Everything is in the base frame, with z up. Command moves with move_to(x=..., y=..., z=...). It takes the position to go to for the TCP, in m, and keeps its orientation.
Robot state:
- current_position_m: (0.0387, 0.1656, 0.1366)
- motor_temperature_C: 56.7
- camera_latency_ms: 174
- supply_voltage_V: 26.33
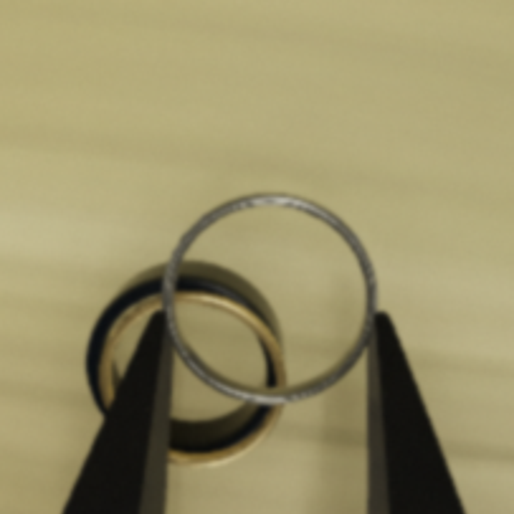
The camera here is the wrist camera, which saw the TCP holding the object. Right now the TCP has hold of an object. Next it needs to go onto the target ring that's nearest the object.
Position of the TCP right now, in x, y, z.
(0.0387, 0.1656, 0.1366)
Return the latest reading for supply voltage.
26.33 V
